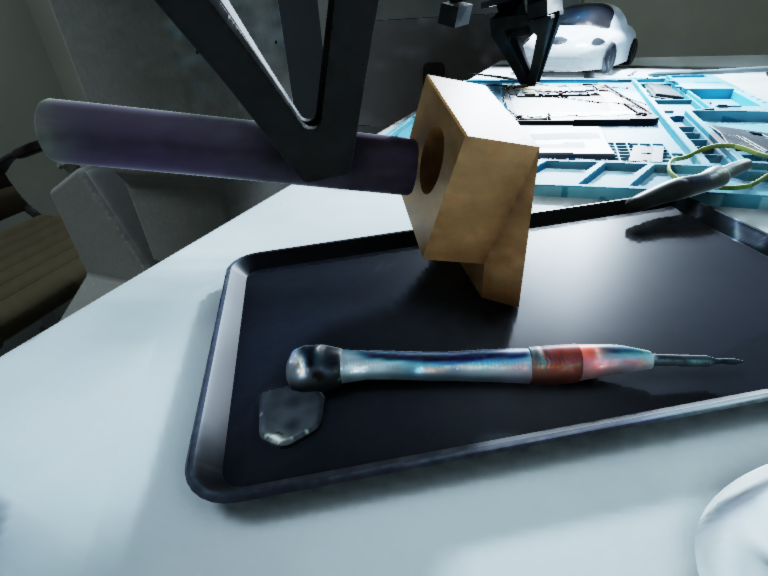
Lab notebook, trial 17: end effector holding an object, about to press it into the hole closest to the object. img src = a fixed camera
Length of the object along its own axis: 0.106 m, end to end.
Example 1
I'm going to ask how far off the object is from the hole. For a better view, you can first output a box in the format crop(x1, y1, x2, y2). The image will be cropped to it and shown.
crop(150, 0, 470, 320)
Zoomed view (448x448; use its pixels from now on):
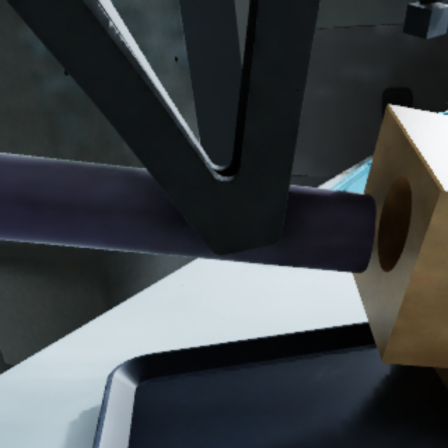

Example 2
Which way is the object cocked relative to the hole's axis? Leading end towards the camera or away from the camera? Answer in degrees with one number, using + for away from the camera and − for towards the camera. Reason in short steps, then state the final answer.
If it were straight, the object would be seen about 73° from end-on
It's seen about 80° from end-on
Its back end leans 80 - 73 = 7° away from the camera, so its leading end points towards the camera
=> -7

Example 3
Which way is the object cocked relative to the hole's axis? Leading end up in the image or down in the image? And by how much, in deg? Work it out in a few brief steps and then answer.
Leading end at (368,235)
50 mm back along its center line: (142,213)
If it were straight, that would be at (139,205)
The difference has a component of 8.1 px down in the image
At about 4.9 px/mm, that's 8.1 / 4.9 = 1.7 mm
Its back end leans asin(1.7 / 50) = 2° that way, so its leading end points up in the image
=> 2 degrees up

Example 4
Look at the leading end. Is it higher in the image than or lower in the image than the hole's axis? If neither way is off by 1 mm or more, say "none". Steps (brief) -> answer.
Leading end at (368,235), hole at (393,225)
Gap along the axis ≈ 4.6 mm
Pushed straight in, it lands at (387,237)
Its miss has a component of 12.8 px down in the image
Scale that way ≈ 4.59 px/mm
Offset = 12.8 / 4.59 = 2.8 mm
=> lower

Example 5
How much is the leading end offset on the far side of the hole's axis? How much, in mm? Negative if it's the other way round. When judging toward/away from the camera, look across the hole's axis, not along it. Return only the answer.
+2.9

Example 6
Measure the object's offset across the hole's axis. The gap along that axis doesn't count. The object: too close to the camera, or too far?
Too far

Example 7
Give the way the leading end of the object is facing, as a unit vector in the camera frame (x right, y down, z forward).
[0.99, 0.06, 0.13]
